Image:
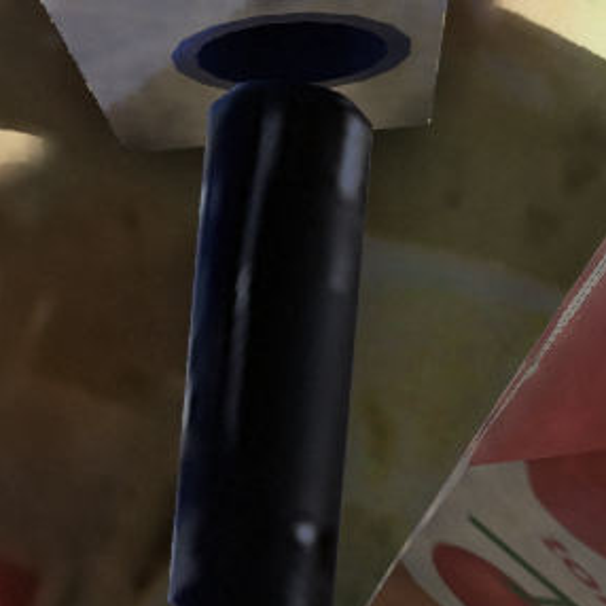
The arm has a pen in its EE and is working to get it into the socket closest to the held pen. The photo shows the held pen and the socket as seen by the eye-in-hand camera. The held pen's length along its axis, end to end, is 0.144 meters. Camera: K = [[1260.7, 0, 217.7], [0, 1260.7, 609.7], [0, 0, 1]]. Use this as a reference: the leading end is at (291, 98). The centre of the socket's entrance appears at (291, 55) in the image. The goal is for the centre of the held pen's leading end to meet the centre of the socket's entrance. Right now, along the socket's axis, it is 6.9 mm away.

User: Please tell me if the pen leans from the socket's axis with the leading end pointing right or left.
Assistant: right
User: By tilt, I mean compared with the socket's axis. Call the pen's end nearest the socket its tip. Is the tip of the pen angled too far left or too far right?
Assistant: Too far right
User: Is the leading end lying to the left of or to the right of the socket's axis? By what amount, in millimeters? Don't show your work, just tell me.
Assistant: left, 0.2 mm
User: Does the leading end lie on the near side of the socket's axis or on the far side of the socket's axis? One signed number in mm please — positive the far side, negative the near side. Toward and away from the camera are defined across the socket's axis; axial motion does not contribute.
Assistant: -6.4
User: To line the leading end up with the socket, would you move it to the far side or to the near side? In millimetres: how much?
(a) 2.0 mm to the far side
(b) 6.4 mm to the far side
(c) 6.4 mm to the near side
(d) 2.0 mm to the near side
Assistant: b
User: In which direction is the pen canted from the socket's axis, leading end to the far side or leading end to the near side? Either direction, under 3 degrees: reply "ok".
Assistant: ok
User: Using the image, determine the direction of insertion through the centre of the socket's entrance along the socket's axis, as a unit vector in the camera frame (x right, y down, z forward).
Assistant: [-0.05, -1.00, -0.01]
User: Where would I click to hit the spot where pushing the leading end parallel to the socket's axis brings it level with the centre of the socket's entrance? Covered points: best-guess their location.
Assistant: (288, 28)
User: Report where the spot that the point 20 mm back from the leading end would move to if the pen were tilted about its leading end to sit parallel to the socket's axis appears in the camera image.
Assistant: (302, 301)
